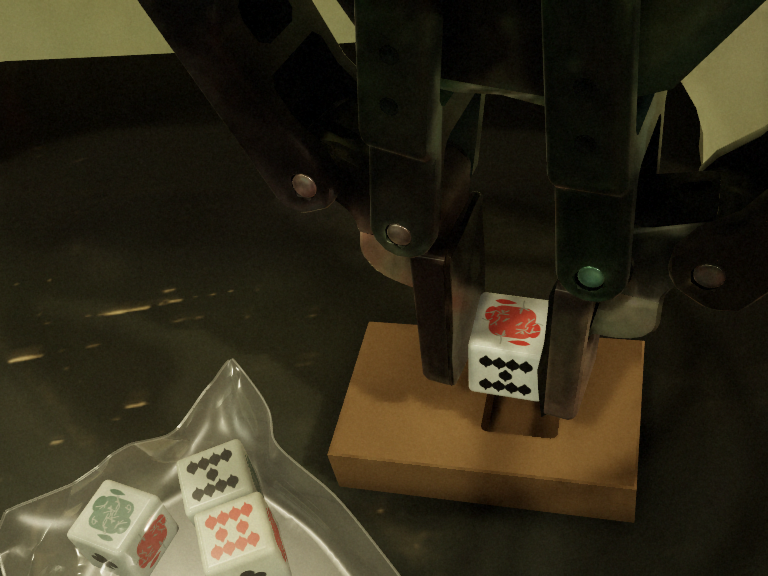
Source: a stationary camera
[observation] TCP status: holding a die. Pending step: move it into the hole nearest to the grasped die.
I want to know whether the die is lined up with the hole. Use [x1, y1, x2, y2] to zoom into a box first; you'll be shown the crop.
[390, 270, 630, 510]
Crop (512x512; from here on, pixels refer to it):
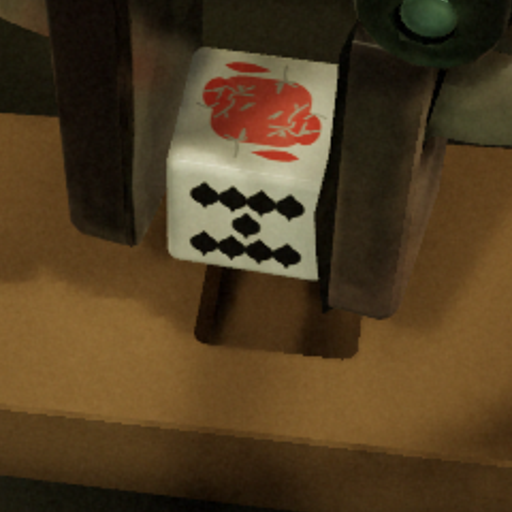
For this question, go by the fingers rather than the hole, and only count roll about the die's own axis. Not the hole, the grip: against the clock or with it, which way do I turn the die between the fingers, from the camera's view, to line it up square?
with
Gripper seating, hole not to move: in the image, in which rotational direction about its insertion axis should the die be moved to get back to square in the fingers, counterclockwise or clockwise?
Clockwise
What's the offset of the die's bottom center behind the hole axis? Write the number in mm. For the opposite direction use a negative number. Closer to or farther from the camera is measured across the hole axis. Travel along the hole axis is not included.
-1.6
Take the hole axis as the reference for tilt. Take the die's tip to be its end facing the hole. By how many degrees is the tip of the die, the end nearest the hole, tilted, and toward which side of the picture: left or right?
4.5° to the left
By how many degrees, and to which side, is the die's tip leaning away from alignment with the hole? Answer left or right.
4.5 degrees, left
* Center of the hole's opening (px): (283, 284)
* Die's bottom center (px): (256, 212)
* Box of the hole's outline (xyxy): [191, 213, 373, 360]
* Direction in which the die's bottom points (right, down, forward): [0.09, 0.69, 0.72]
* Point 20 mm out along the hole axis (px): (272, 168)
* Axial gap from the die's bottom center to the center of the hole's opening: 15.0 mm
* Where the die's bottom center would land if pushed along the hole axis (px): (266, 298)
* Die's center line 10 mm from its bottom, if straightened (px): (250, 150)
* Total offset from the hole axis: 2.6 mm
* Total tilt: 4.6 deg
